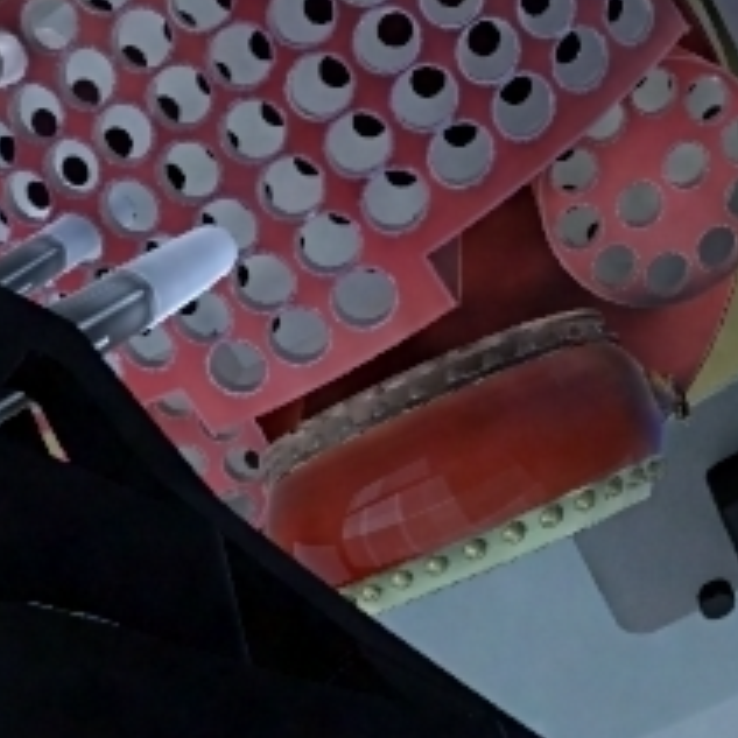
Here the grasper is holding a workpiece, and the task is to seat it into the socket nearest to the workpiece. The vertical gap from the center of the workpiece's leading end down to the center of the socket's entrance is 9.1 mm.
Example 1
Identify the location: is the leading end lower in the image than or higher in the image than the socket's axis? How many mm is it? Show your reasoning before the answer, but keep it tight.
Leading end at [231, 238], socket at [226, 227]
Gap along the axis ≈ 9.1 mm
Pushed straight in, it lands at [240, 226]
Its miss has a component of 2.1 px toward the top of the picture
Scale that way ≈ 4.5 px/mm
Offset = 2.1 / 4.5 = 0.5 mm
So: Higher, 0.5 mm

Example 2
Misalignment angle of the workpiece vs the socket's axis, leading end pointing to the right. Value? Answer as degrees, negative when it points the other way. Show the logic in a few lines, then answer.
Leading end at [231, 238]
50 mm back along its center line: [142, 292]
If it were straight, that would be at [164, 328]
The difference has a component of 24.1 px to the left
At about 6.13 px/mm, that's 24.1 / 6.13 = 3.9 mm
Its tail end leans asin(3.9 / 50) = 4° that way, so its leading end points to the right
So: 4
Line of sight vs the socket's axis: 20°
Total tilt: 8°
